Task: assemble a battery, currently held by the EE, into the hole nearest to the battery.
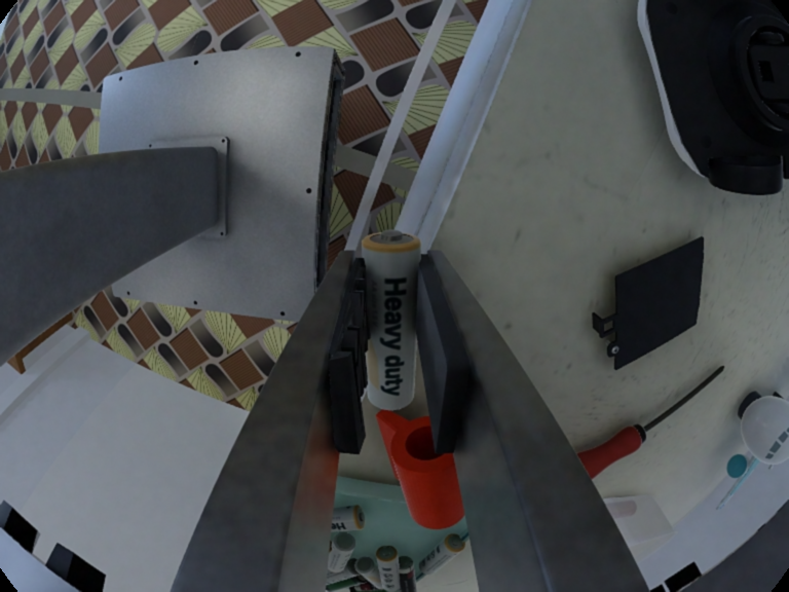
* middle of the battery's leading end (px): [390, 396]
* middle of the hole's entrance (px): [427, 442]
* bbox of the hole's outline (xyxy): [405, 425, 450, 460]
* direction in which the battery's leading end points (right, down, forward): [-0.01, 0.91, 0.42]
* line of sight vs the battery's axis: 47.6°
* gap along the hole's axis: 22.5 mm
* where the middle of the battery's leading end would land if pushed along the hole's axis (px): [402, 442]
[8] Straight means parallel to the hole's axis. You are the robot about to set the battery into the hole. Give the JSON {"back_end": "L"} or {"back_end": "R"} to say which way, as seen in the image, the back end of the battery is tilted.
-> {"back_end": "R"}
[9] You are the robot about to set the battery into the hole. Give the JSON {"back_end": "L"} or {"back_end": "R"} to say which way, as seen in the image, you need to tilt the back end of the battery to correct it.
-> {"back_end": "L"}
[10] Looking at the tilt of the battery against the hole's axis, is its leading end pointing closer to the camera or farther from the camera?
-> farther
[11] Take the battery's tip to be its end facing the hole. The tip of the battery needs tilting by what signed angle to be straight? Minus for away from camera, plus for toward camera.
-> +1.9°
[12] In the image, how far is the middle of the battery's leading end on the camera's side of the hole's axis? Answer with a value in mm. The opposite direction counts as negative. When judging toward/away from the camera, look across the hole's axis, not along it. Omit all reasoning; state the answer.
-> -2.5
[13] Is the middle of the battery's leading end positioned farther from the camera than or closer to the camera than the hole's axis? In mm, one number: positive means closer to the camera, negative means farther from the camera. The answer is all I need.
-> -2.5
